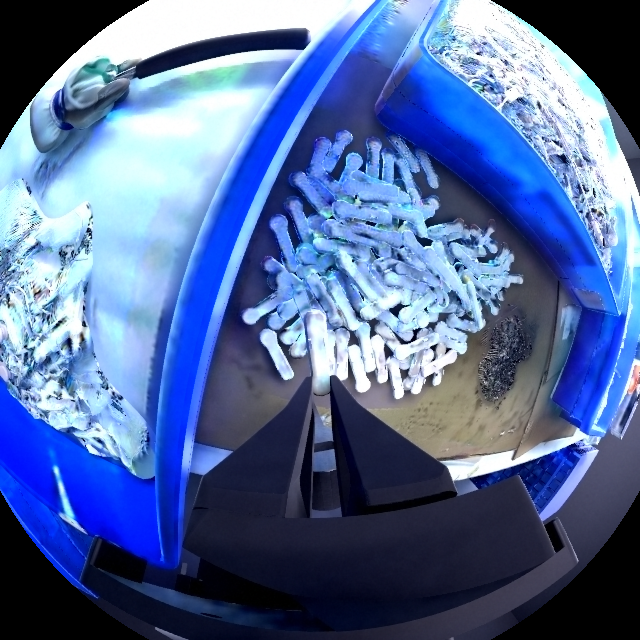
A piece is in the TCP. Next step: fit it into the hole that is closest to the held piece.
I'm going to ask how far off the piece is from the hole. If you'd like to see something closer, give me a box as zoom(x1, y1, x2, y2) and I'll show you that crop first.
zoom(220, 280, 440, 500)
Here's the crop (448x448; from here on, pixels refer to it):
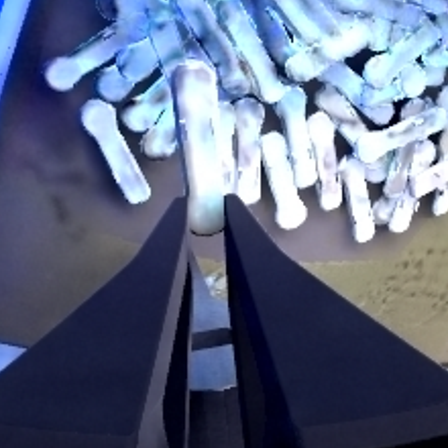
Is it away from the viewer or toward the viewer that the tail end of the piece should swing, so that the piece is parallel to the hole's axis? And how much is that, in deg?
toward, 1°
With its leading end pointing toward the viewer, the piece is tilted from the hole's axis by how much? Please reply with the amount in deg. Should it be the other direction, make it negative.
1
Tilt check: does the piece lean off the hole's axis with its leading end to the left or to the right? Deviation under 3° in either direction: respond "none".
none
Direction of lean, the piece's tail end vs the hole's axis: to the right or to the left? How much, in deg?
0°
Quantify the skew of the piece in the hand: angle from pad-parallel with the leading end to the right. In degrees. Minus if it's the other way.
3
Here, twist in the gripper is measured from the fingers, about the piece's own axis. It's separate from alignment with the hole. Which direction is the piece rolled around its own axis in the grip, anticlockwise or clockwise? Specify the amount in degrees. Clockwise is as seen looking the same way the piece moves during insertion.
anticlockwise, 8°
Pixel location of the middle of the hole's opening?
(203,340)
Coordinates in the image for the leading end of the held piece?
(208,235)
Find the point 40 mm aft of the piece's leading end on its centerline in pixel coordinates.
(191,67)
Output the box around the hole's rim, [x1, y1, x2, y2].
[171, 326, 235, 353]
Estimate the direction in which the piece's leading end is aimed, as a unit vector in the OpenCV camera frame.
[0.10, 0.98, 0.20]
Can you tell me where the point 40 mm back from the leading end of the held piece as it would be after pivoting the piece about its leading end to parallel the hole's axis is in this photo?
(192,67)
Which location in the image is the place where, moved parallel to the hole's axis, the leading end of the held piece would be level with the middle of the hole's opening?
(219,337)
